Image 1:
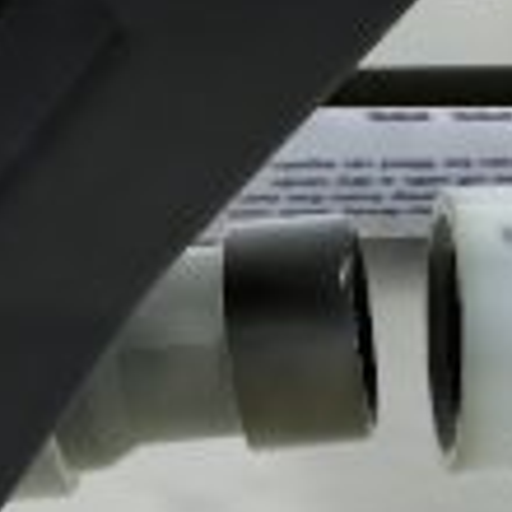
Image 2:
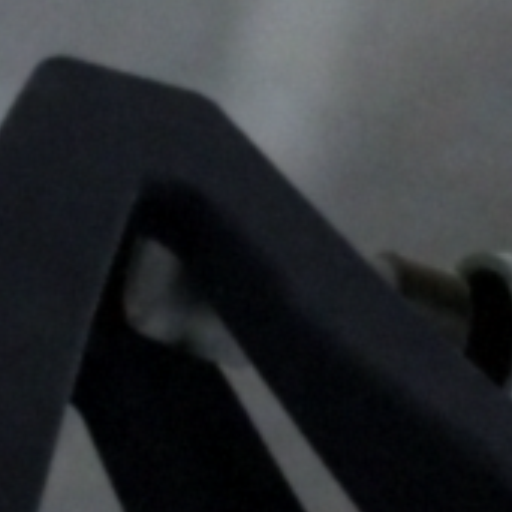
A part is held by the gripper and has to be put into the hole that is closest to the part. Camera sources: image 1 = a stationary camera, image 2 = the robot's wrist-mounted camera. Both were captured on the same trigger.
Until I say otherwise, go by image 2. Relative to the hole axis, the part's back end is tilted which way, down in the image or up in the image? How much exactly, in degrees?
up, 11 degrees

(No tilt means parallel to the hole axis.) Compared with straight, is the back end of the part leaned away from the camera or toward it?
Away from the camera

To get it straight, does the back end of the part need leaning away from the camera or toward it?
Toward the camera

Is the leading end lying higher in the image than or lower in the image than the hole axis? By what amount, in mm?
0 mm
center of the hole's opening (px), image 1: [443, 333]
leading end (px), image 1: [364, 327]
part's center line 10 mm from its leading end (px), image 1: [165, 347]
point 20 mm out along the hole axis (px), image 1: [40, 340]
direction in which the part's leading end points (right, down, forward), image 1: [0.99, -0.10, 0.02]
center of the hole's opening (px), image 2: [474, 337]
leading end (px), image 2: [434, 338]
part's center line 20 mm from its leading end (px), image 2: [209, 266]
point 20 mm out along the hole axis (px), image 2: [255, 317]
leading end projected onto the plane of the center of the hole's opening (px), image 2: [476, 342]
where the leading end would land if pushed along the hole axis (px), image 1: [444, 325]

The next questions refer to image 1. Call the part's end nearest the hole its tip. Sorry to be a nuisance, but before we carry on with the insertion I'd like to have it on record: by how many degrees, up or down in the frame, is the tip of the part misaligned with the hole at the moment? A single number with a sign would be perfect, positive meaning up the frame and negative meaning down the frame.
+5°

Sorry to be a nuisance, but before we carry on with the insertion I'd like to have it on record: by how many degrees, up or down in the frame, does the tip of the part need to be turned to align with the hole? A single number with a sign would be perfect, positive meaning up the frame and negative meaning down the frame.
-5°
